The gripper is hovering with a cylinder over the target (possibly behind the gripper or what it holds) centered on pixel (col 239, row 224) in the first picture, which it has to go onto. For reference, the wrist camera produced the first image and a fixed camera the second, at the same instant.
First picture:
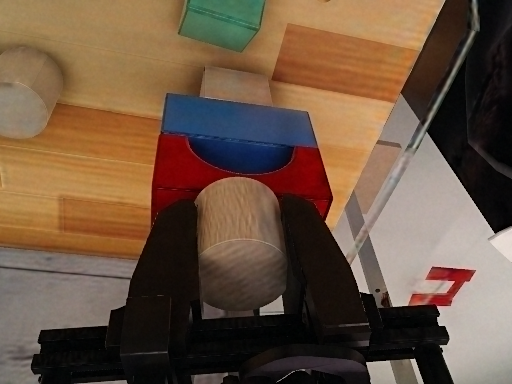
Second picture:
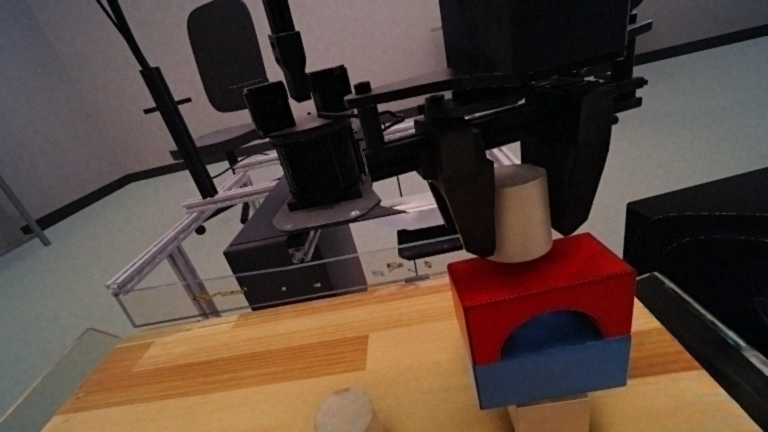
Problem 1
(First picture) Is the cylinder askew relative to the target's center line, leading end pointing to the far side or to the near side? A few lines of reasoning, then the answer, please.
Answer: If it were straight, the cylinder would be seen about 44° from end-on
It's seen about 38° from end-on
Its tail end leans 44 - 38 = 6° to the near side, so its leading end points to the far side
=> Far side
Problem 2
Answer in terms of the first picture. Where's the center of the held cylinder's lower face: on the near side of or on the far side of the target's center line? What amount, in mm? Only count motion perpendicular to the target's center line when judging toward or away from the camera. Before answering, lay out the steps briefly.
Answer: The first picture: leading end at (236, 211), target at (239, 224)
The second picture: leading end at (513, 245), target at (531, 265)
Let g be the gap along the axis, d the offset away from the first picture's camera, and s the offset to the right in the first picture
s ≈ -0.9 mm
In the first picture it looks -4.1 mm out along the axis: 0.71 g + 0.7 d = -4.1
In the second picture it looks 8.2 mm out along the axis: 0.81 g - 0.5 d + 0.31 s = 8.2
Solving: g = 4.2 mm, d = -10.1 mm
=> Near side, 10.1 mm
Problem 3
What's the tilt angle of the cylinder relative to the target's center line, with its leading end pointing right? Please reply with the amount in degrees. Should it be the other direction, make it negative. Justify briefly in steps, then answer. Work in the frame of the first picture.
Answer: Leading end at (236, 211)
20 mm back along its center line: (239, 254)
If it were straight, that would be at (239, 259)
The difference has a component of 0.4 px right
At about 3.43 px/mm, that's 0.4 / 3.43 = 0.1 mm
Its tail end leans asin(0.1 / 20) = 0° that way
=> 0
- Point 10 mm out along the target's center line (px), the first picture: (241, 246)
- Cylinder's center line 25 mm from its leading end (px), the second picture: (506, 186)
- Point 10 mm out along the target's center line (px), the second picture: (530, 243)
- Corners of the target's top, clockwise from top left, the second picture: (445, 262), (589, 230), (639, 270), (463, 308)
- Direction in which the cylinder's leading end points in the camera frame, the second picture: [0.24, 0.91, 0.34]
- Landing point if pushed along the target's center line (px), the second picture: (514, 254)
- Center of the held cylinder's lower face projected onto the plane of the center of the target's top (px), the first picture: (235, 203)
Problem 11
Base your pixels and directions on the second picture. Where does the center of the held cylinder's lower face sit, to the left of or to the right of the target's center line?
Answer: Left
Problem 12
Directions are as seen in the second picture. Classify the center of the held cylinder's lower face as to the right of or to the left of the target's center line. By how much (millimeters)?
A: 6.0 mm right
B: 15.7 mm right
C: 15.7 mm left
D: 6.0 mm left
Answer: D
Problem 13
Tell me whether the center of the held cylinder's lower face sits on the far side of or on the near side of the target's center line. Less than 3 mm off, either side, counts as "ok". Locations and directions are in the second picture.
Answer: Far side
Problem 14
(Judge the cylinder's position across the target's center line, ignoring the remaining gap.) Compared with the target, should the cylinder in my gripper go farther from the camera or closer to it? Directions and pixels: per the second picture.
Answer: It should go closer to the camera.
